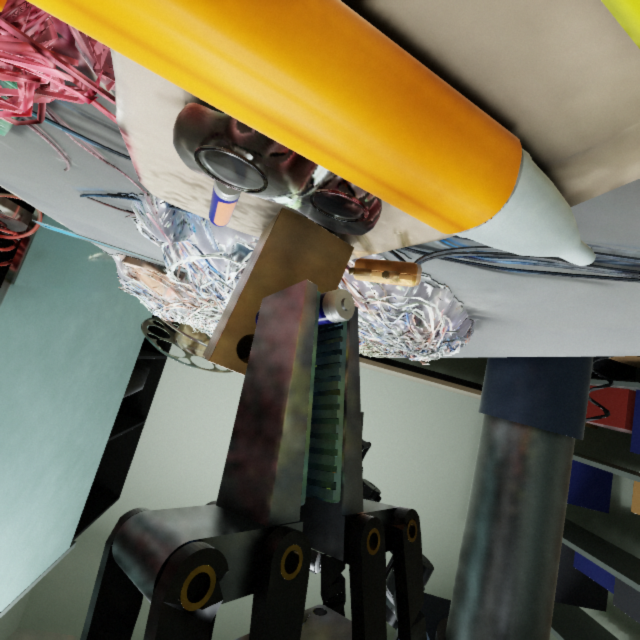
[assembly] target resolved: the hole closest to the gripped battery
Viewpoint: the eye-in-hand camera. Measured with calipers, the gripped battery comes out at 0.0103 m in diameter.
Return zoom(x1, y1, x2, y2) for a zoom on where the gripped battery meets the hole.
zoom(200, 250, 330, 380)
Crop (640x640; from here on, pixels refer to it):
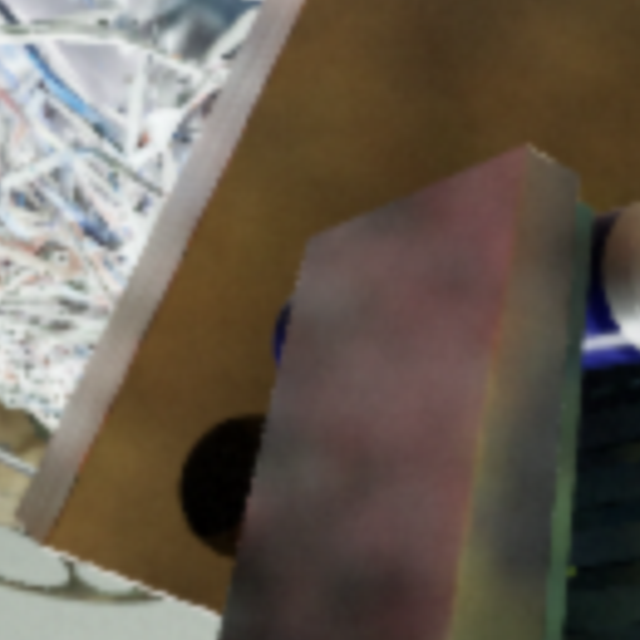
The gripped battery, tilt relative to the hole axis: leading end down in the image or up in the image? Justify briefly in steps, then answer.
Leading end at (321, 346)
30 mm back along its center line: (569, 297)
If it were straight, that would be at (431, 329)
The difference has a component of 37.8 px up in the image
At about 14.75 px/mm, that's 37.8 / 14.75 = 2.6 mm
Its rear end leans asin(2.6 / 30) = 5° that way, so its leading end points down in the image
So: down
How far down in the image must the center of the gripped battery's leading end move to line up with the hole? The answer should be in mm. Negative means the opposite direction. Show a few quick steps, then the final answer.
Leading end at (321, 346), hole at (254, 487)
Gap along the axis ≈ 6.3 mm
Pushed straight in, it lands at (304, 349)
Its miss has a component of 138.0 px up in the image
Scale that way ≈ 11.55 px/mm
Offset = 138.0 / 11.55 = 11.9 mm
So: 11.9
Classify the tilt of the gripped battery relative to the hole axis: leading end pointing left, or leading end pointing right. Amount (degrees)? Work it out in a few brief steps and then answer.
Leading end at (321, 346)
30 mm back along its center line: (569, 297)
If it were straight, that would be at (431, 329)
The difference has a component of 148.5 px right
At about 13.88 px/mm, that's 148.5 / 13.88 = 10.7 mm
Its rear end leans asin(10.7 / 30) = 21° that way, so its leading end points left
So: 21 degrees left
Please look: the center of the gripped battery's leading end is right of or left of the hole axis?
right
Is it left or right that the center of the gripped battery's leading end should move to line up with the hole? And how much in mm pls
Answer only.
4.3 mm left
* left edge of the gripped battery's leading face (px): (268, 342)
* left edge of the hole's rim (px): (179, 489)
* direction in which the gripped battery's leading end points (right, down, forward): [-0.70, 0.12, 0.71]
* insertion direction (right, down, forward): [-0.40, 0.04, 0.92]
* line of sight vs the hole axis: 12 degrees
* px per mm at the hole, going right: 11.7
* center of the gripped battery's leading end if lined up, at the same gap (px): (269, 491)
